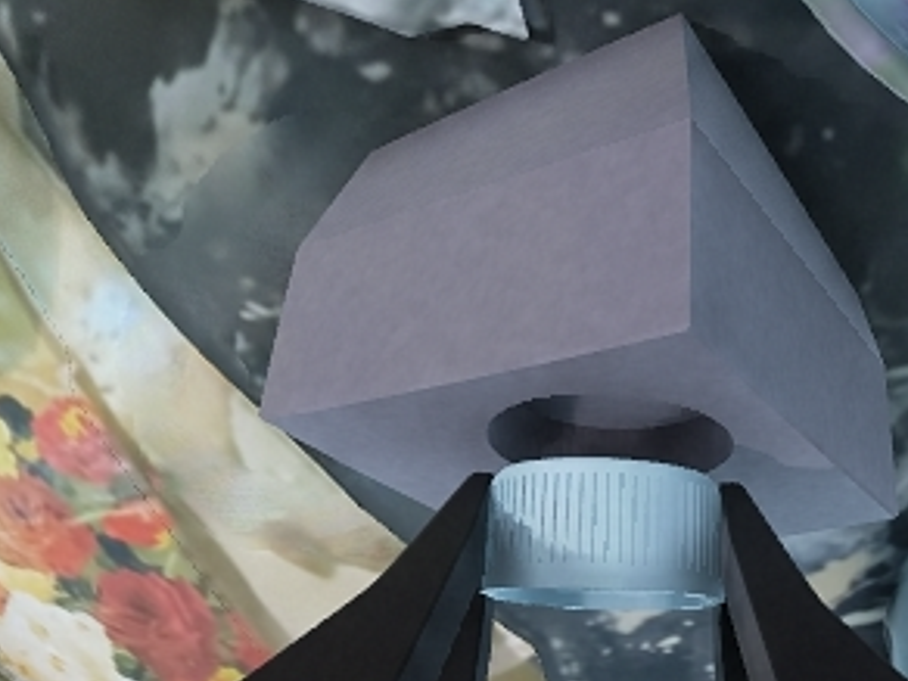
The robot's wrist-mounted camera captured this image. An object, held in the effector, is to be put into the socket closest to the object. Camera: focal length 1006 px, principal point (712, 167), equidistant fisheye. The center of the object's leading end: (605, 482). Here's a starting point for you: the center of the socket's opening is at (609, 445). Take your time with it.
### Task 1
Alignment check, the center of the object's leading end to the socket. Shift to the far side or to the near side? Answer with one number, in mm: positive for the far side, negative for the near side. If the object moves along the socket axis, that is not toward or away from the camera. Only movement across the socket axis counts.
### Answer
0.2
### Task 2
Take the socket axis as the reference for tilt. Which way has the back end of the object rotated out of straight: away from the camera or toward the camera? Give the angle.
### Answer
Away from the camera, 8°
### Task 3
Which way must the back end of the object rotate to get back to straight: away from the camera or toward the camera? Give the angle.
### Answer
Toward the camera, 8°
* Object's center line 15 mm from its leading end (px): (602, 592)
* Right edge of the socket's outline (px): (733, 450)
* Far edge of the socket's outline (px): (607, 486)
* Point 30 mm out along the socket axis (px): (601, 662)
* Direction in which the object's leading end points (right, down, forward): [0.00, -0.87, 0.50]
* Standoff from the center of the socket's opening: 5.4 mm
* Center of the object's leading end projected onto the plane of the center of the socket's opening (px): (607, 444)
